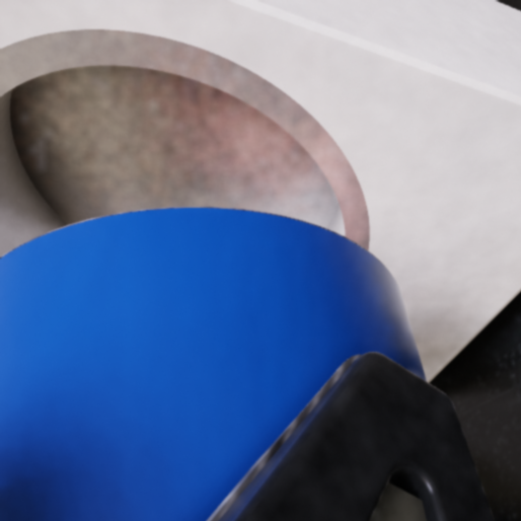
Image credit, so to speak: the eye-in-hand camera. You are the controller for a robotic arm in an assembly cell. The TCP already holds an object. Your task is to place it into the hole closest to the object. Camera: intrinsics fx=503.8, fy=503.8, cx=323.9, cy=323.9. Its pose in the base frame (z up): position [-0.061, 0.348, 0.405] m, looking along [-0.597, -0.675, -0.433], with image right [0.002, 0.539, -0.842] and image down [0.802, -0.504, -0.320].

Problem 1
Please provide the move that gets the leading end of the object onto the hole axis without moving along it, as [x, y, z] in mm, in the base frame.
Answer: [0.0, -5.6, 11.2]
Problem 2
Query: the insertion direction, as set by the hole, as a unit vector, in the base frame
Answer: [-1.00, 0.00, 0.00]
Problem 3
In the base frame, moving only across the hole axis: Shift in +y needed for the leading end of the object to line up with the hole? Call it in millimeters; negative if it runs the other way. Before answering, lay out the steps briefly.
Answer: Move right ≈ -12.2 mm, along [0.00, 0.22, -0.98]
Move away from the camera ≈ 3.0 mm, along [0.00, -0.98, -0.22]
y: -12.2 × 0.22 + 3.0 × -0.98 = -5.6 mm
So: -5.6
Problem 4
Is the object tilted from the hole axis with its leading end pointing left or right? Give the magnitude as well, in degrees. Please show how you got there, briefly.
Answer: Leading end at (204, 348)
30 mm back along its center line: (212, 497)
If it were straight, that would be at (179, 493)
The difference has a component of 33.5 px right
At about 5.82 px/mm, that's 33.5 / 5.82 = 5.8 mm
Its tail end leans asin(5.8 / 30) = 11° that way, so its leading end points left
So: Left, 11°
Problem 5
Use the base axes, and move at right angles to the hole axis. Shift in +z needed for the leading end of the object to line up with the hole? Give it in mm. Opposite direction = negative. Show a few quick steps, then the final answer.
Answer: Move right ≈ -12.2 mm, along [0.00, 0.22, -0.98]
Move away from the camera ≈ 3.0 mm, along [0.00, -0.98, -0.22]
z: -12.2 × -0.98 + 3.0 × -0.22 = 11.3 mm
So: 11.3
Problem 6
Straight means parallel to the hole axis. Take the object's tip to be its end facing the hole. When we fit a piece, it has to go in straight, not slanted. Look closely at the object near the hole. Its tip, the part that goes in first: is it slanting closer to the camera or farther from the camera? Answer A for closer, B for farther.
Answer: A
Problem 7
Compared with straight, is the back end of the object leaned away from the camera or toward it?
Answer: Away from the camera
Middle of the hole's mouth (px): (168, 244)
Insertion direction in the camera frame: [0.00, -0.80, 0.60]
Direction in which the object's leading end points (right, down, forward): [-0.16, -0.86, 0.49]
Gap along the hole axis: 29.2 mm
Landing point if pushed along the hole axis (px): (221, 247)
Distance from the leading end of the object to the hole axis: 12.5 mm
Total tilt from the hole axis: 12°
